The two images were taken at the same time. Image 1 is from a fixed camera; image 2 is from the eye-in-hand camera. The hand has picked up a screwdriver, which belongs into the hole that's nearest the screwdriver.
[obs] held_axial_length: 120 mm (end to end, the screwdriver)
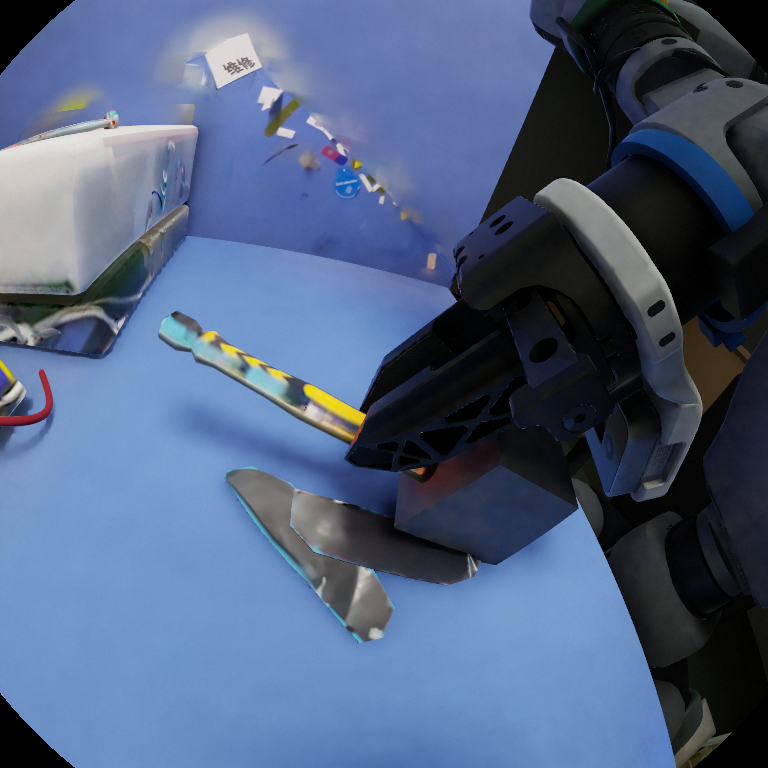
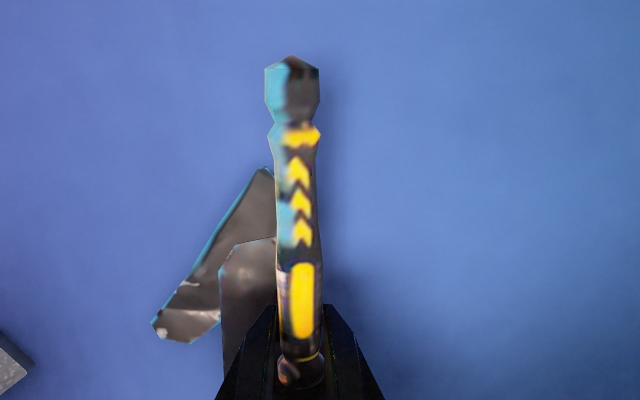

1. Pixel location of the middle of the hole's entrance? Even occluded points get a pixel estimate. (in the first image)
(427, 459)
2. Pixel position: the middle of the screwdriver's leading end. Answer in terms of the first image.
(421, 461)
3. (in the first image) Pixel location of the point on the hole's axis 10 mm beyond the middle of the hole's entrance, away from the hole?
(408, 449)
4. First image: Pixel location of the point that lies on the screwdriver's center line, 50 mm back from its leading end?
(315, 407)
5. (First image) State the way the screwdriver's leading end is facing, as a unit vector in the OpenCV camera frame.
[0.84, 0.48, 0.26]
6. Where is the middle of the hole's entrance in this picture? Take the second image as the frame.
(301, 382)
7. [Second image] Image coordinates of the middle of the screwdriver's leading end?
(301, 374)
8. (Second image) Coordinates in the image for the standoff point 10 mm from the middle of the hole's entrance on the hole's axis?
(300, 365)
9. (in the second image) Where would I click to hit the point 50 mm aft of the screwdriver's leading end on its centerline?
(298, 272)
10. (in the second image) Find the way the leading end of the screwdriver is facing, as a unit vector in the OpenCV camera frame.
[0.00, 0.91, 0.42]
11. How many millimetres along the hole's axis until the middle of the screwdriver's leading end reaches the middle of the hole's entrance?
1.2 mm
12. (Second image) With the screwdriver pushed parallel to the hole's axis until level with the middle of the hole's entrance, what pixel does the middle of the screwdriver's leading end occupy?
(301, 376)
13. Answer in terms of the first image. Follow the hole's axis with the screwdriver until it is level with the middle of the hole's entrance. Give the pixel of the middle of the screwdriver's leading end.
(423, 462)
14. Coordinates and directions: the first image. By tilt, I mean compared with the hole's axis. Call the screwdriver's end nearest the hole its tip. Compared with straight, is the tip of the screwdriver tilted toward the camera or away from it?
The tip is tilted 2° toward the camera.
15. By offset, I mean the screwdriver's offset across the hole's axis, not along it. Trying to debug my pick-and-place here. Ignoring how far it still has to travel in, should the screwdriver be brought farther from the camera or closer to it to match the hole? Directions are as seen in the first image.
Closer
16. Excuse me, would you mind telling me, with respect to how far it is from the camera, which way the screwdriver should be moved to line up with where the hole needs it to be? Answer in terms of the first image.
Nearer the camera
